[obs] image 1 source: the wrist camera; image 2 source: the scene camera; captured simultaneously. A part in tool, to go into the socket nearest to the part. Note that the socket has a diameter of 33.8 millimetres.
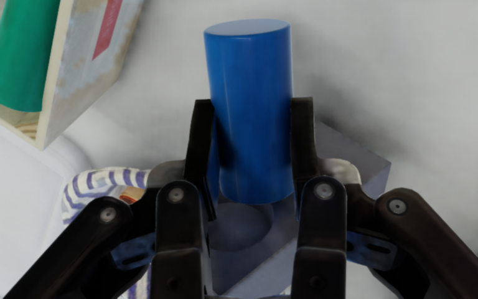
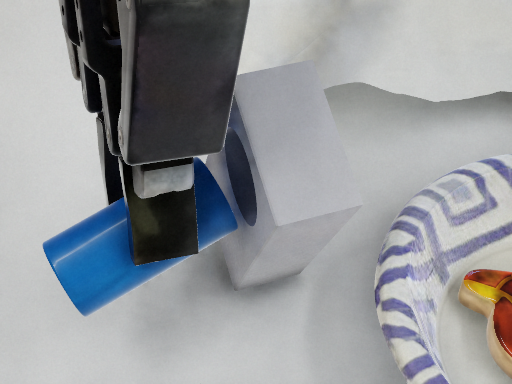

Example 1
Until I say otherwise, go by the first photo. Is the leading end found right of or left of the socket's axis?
right

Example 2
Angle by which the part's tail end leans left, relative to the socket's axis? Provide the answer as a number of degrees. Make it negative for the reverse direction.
3.3

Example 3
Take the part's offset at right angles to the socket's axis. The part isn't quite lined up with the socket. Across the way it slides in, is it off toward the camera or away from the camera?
away

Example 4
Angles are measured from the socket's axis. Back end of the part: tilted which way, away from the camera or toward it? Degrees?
Away from the camera, 16.4°

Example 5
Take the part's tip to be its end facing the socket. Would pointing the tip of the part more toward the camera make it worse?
Yes
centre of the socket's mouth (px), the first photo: [228, 214]
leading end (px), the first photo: [258, 185]
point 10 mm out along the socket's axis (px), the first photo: [227, 196]
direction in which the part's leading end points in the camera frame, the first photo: [0.08, 0.91, 0.41]
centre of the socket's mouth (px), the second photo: [240, 177]
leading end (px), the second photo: [217, 192]
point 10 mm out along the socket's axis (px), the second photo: [211, 183]
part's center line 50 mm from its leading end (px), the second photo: [89, 265]
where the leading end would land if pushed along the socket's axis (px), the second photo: [233, 188]
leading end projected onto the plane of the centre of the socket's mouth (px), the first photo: [258, 196]
